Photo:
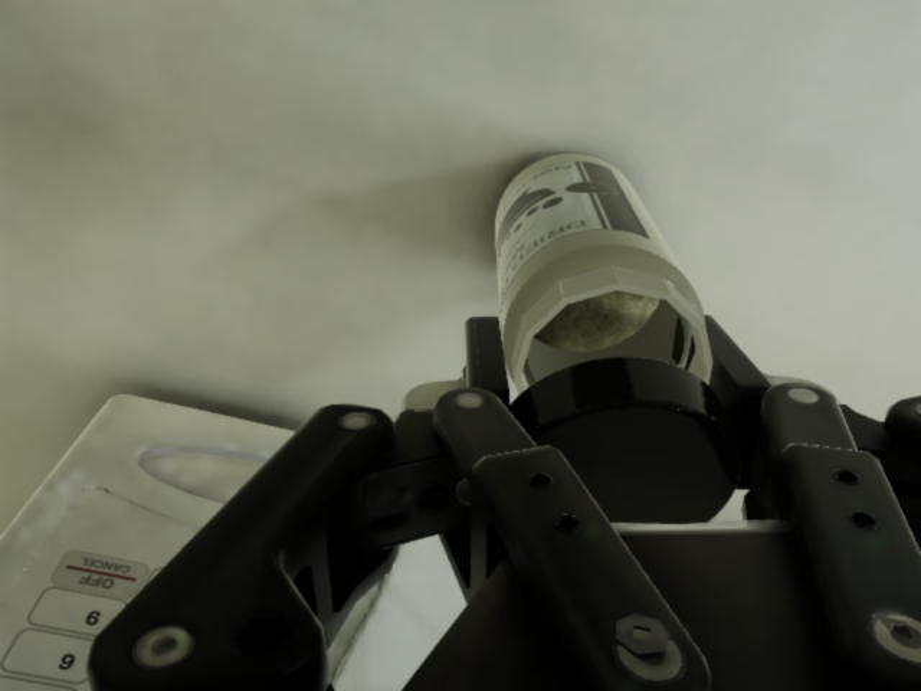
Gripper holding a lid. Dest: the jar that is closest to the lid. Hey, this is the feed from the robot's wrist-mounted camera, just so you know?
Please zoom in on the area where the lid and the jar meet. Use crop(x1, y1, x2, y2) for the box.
crop(470, 190, 850, 570)
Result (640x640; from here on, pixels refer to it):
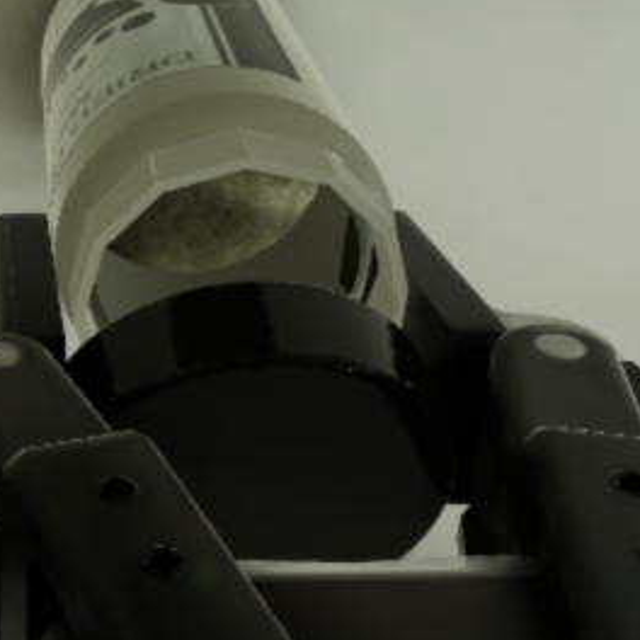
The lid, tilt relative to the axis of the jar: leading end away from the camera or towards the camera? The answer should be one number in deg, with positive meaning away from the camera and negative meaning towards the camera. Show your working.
Leading end at (230, 422)
10 mm back along its center line: (245, 491)
If it were straight, that would be at (244, 476)
The difference has a component of 15.9 px away from the camera
At about 7.25 px/mm, that's 15.9 / 7.25 = 2.2 mm
Its rear end leans asin(2.2 / 10) = 13° that way, so its leading end points towards the camera
=> -13
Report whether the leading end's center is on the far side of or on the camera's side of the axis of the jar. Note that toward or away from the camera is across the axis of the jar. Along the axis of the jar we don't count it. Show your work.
Leading end at (230, 422), jar at (240, 311)
Gap along the axis ≈ 6.3 mm
Pushed straight on, it lands at (222, 391)
Its miss has a component of 73.5 px away from the camera
Scale that way ≈ 7.11 px/mm
Offset = 73.5 / 7.11 = 10.3 mm
=> far side
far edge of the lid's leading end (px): (265, 534)
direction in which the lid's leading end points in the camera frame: [-0.02, -0.66, 0.75]
